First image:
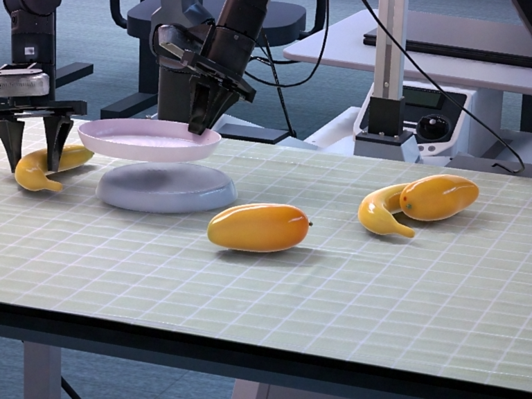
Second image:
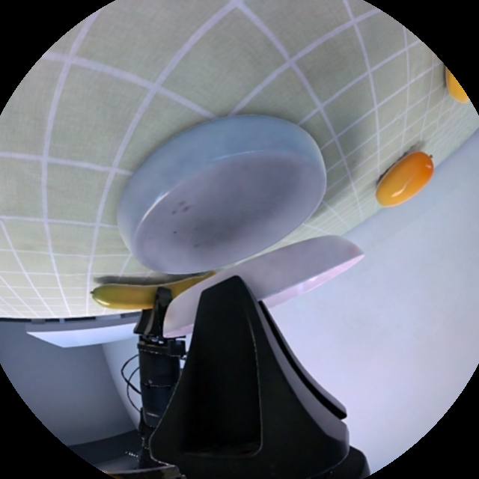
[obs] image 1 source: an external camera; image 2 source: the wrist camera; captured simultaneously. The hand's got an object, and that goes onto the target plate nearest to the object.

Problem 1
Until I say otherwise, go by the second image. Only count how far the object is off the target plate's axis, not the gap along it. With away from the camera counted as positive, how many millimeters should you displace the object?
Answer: -30 mm

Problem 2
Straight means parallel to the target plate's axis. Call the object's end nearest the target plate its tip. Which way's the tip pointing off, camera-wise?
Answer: Away from the camera.
